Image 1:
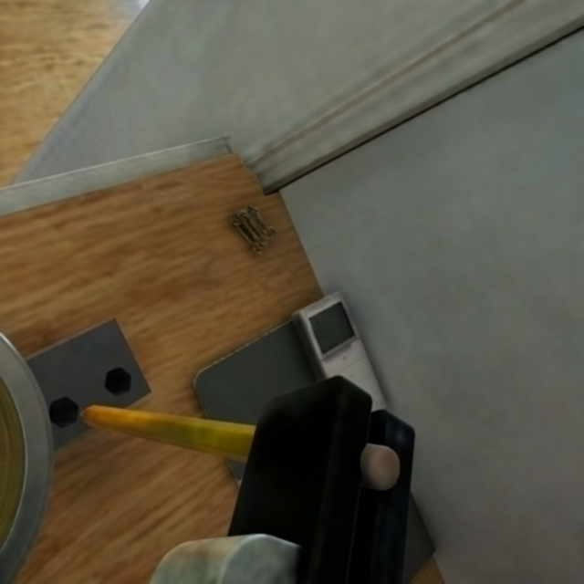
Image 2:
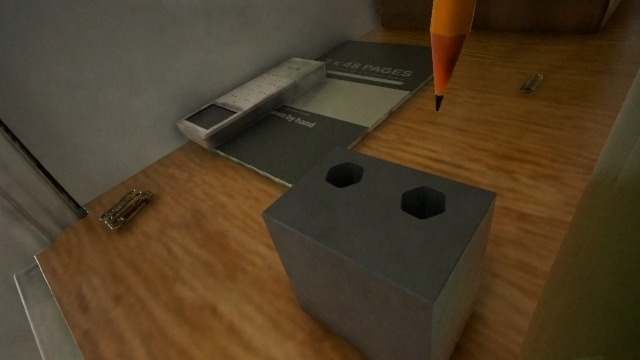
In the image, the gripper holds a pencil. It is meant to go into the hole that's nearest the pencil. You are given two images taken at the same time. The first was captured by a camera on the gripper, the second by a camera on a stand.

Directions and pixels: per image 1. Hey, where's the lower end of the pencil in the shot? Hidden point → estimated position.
(79, 413)

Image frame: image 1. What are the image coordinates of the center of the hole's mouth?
(63, 412)

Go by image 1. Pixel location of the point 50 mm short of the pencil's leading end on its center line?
(123, 420)

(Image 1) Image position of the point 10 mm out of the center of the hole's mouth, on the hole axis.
(71, 411)

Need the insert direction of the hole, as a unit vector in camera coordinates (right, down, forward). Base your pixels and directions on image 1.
[-0.62, 0.18, 0.76]

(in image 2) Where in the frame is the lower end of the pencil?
(437, 110)

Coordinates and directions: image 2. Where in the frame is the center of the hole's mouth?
(423, 201)

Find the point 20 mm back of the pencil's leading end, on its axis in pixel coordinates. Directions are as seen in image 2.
(452, 10)

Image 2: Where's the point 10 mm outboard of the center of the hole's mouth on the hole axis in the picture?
(423, 174)

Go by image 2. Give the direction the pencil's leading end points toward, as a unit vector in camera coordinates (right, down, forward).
[0.10, 0.75, 0.66]

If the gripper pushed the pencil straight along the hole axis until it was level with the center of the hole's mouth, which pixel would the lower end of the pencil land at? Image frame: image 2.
(433, 207)

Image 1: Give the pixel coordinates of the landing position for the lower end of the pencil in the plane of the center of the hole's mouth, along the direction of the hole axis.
(55, 415)

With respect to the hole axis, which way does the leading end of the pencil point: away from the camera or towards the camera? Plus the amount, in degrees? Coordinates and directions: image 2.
away, 0.8°

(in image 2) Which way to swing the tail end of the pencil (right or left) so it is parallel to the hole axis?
left

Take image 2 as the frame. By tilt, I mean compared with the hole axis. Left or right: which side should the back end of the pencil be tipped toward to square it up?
Left

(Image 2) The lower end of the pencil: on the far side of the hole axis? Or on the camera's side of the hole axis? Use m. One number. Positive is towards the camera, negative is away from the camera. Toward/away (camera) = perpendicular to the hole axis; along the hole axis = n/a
0.002

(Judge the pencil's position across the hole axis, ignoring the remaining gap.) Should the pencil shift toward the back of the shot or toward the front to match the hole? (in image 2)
Toward the back

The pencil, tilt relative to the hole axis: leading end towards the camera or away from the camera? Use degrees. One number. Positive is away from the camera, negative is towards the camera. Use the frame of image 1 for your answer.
4.1
